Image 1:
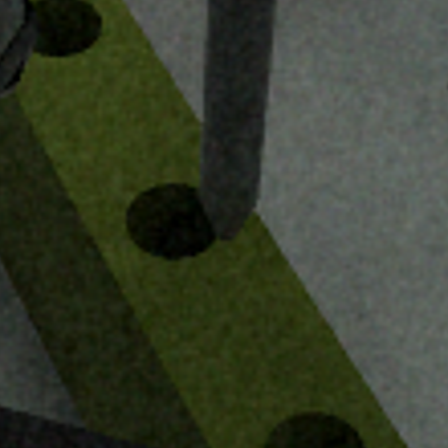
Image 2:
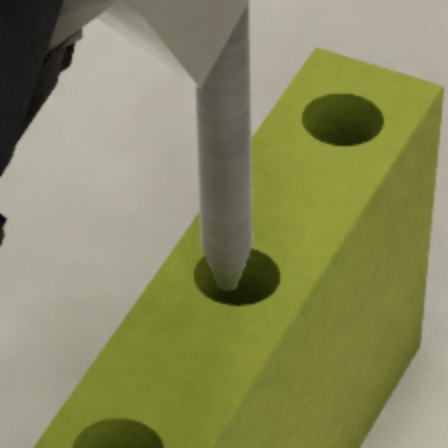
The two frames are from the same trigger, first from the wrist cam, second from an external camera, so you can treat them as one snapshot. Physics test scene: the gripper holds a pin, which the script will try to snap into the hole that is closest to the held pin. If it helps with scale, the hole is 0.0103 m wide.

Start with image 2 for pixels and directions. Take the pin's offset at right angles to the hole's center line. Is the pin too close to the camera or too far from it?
Too close
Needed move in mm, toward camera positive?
-8 mm
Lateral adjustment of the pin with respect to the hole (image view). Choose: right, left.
Right
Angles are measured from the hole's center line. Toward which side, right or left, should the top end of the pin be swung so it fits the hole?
right
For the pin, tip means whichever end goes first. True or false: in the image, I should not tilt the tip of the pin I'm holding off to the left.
False
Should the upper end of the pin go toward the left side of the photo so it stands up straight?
No
